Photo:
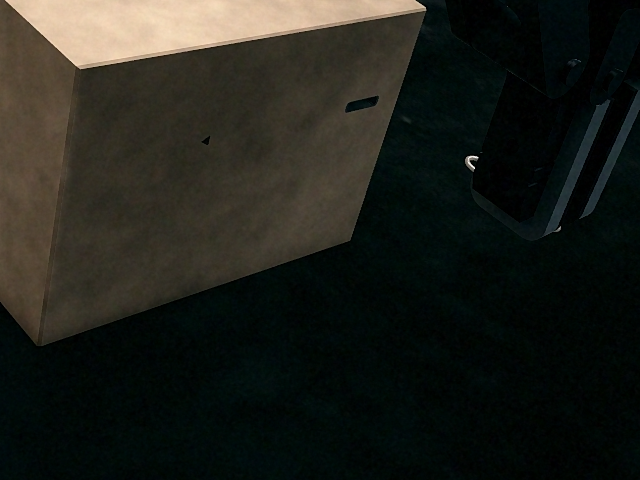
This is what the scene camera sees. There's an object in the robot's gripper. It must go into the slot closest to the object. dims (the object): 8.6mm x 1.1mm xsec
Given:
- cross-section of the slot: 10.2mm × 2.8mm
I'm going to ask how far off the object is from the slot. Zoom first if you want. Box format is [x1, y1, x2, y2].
[320, 0, 540, 220]
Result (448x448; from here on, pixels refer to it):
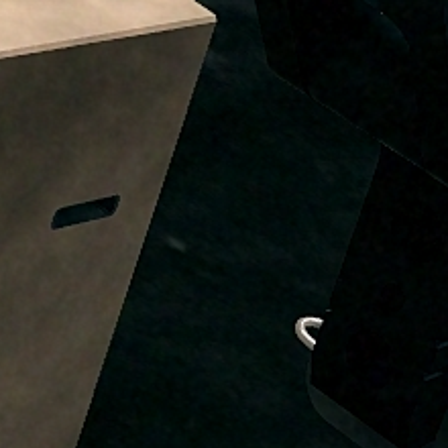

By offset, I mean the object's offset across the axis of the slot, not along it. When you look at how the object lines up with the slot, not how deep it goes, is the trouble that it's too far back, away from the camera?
Yes

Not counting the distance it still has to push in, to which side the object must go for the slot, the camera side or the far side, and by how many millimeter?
To the camera side, 2.2 mm.

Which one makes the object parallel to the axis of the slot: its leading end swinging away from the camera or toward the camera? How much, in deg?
2 deg away

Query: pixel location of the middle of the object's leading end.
[303, 319]

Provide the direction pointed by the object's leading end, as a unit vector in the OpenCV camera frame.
[-0.63, -0.62, 0.47]

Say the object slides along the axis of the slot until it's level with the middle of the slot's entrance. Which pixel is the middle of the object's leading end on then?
[121, 181]
